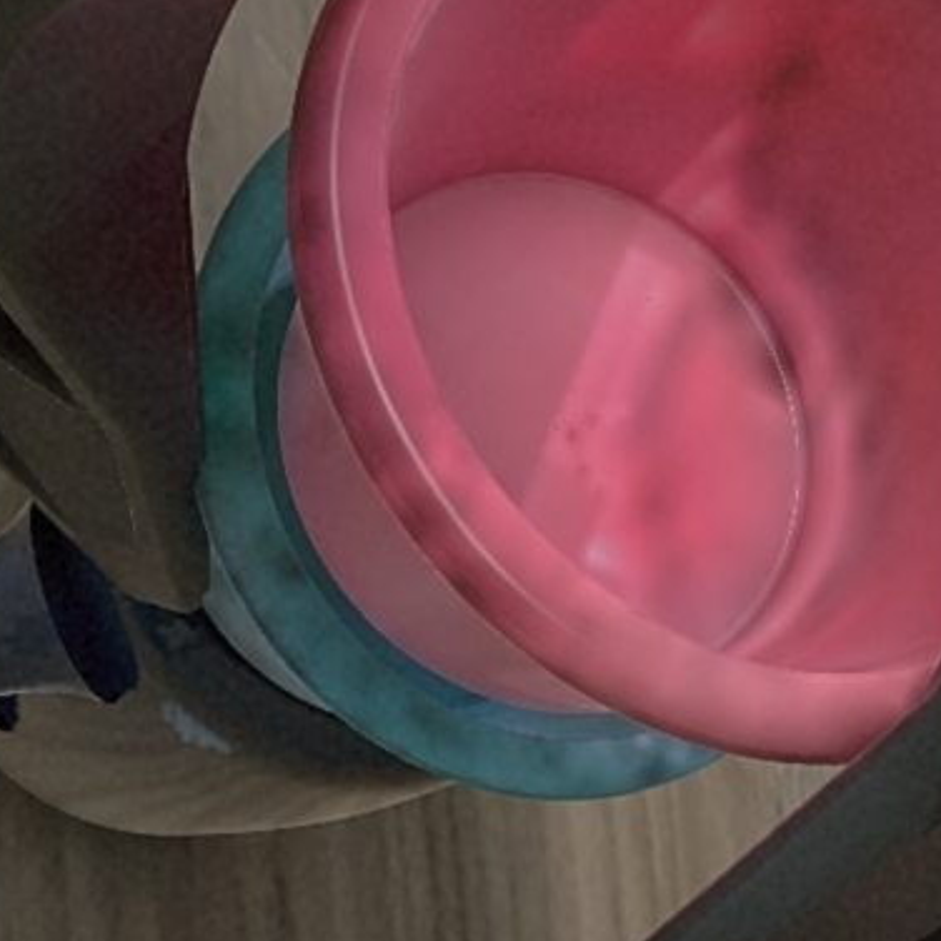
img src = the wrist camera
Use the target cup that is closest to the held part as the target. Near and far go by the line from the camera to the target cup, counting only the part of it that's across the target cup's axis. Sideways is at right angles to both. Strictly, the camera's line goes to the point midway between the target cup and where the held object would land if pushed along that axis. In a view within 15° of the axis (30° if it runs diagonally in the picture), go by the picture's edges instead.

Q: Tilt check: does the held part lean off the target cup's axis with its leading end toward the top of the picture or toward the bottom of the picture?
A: Down

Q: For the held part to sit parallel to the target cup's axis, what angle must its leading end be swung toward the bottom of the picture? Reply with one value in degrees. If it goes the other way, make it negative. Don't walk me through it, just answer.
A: -6

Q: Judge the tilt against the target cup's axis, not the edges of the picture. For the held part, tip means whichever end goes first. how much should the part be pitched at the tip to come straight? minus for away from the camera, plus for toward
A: +2°

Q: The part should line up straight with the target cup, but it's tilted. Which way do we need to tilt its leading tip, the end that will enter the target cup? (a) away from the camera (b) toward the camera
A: b

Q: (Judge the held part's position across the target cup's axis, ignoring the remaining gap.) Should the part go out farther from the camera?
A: Yes

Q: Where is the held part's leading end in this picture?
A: (562, 431)

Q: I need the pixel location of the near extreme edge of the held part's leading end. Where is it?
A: (307, 546)

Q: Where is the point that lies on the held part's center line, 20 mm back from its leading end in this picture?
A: (653, 363)

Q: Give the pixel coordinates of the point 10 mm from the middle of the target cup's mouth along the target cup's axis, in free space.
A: (632, 386)

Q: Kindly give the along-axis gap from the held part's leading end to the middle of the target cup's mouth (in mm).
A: 7

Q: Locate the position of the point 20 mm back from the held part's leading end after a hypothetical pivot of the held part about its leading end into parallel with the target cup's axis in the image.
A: (672, 383)

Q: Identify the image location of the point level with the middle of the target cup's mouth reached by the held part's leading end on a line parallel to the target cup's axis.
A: (531, 444)
